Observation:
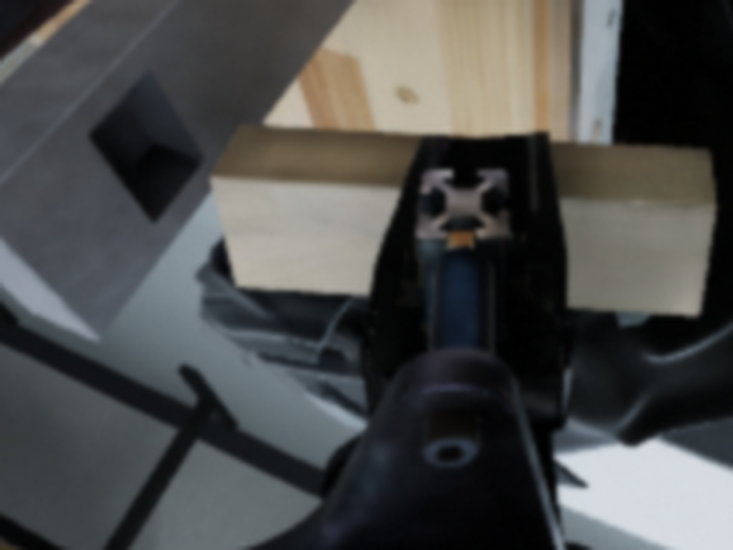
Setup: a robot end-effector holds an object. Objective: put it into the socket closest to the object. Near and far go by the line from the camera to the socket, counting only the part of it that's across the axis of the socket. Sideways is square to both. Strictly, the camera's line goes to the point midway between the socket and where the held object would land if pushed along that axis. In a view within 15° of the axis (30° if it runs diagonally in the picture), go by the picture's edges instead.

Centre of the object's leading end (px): (236, 205)
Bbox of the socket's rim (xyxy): [87, 68, 205, 225]
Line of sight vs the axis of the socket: 50 deg
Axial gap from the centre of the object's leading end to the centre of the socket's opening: 21 mm
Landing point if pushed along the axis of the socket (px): (151, 176)

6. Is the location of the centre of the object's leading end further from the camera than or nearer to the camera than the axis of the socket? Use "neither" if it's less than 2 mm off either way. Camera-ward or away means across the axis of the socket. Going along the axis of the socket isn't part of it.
Further

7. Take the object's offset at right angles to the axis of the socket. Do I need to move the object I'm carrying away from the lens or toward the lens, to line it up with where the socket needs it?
I need to move it toward the lens.

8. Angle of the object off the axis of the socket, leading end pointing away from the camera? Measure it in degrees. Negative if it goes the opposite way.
-11

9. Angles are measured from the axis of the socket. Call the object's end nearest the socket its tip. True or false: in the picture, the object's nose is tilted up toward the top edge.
False

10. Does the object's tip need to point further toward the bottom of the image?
No

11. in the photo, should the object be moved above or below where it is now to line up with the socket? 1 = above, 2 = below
1

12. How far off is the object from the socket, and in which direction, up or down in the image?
5 mm down

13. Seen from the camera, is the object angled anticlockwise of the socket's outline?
No

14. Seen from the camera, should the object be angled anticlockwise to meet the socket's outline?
Yes
